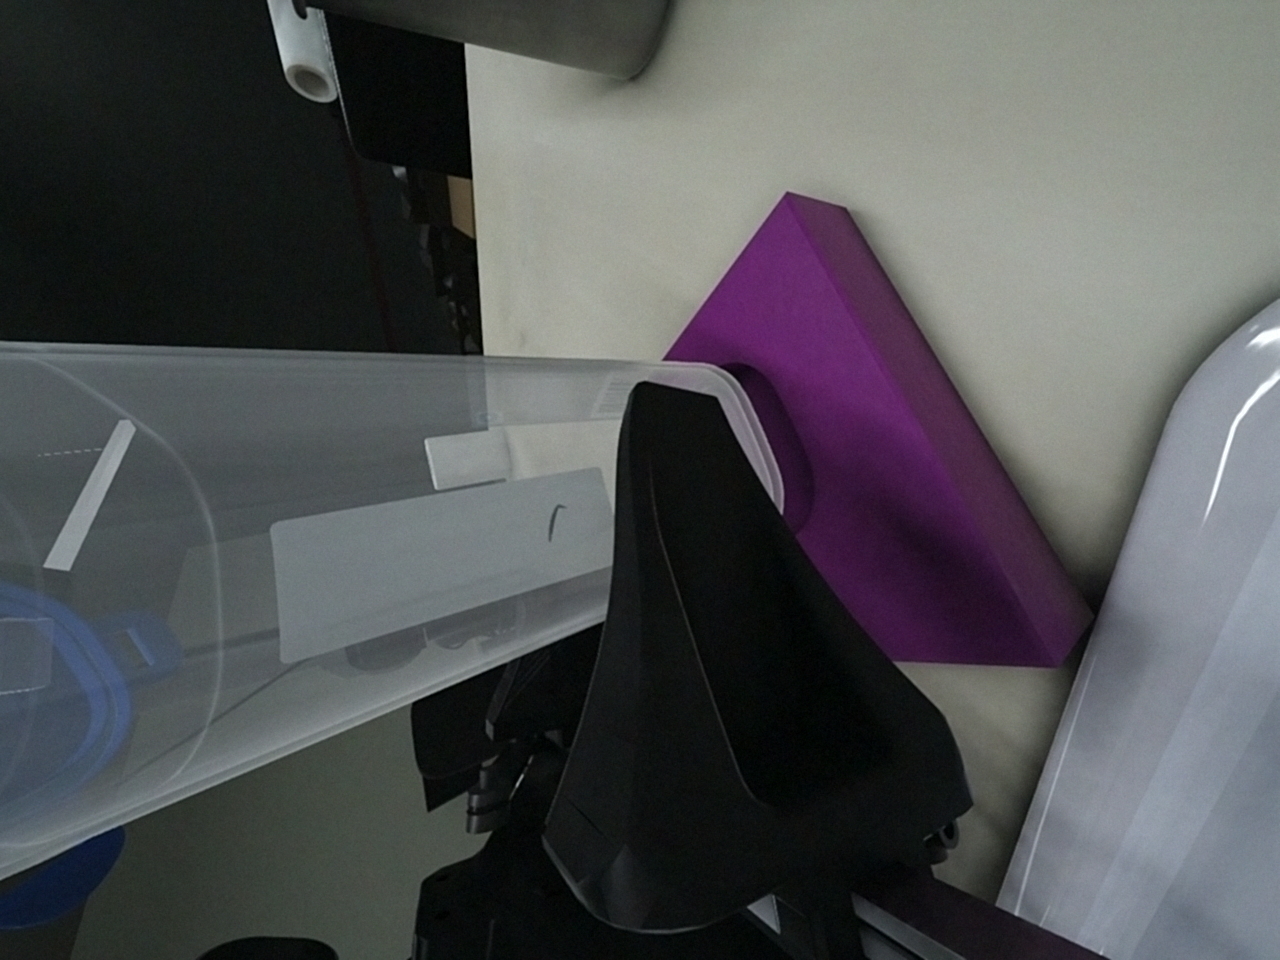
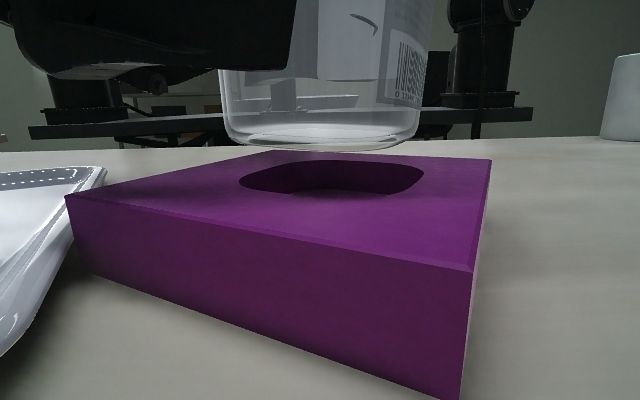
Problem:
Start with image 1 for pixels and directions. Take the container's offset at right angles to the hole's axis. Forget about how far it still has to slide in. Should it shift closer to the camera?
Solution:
No
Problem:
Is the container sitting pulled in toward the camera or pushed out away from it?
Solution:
Pulled in toward the camera, 4 mm.
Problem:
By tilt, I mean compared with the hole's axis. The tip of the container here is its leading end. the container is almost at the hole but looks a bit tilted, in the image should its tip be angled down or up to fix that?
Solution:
its tip should be angled up.
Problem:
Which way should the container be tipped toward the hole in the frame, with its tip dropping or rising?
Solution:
rising
